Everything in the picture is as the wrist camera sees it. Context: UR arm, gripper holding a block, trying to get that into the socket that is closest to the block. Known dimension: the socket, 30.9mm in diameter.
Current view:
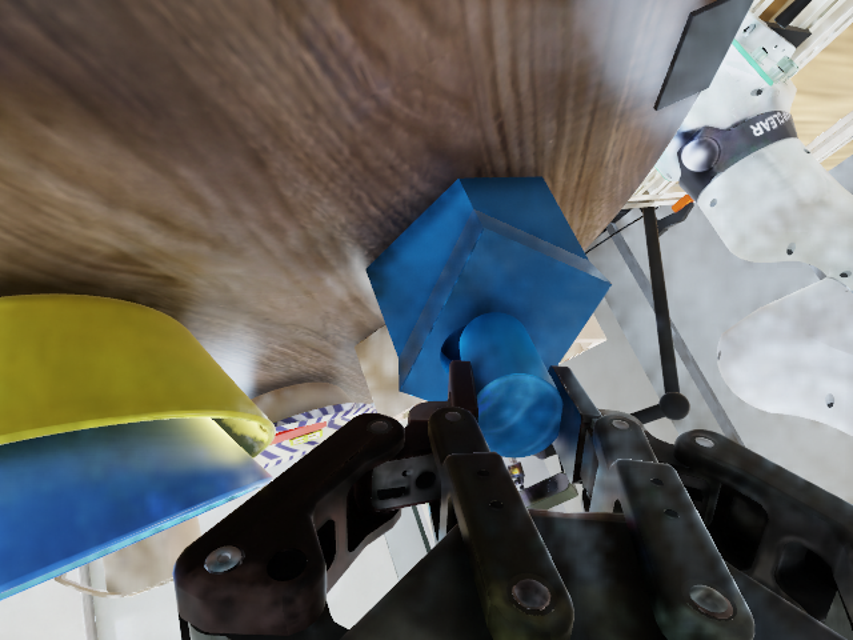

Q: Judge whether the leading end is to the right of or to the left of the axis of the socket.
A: Right

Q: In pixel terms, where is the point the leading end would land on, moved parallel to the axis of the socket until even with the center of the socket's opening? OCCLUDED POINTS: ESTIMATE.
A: (491, 338)

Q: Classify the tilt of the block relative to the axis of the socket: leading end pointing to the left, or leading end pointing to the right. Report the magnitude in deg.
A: 1° right

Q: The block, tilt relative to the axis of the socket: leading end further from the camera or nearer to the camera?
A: Further

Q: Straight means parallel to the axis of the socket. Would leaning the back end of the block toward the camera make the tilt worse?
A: Yes

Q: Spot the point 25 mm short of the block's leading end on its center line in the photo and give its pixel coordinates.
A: (501, 369)

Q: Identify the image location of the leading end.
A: (494, 344)

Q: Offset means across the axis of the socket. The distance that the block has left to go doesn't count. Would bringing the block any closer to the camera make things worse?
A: Yes

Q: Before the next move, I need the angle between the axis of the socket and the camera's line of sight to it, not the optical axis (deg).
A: 33

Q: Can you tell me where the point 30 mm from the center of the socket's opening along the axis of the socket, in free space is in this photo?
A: (486, 395)

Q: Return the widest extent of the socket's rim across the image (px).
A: 70

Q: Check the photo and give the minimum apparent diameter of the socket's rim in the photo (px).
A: 59
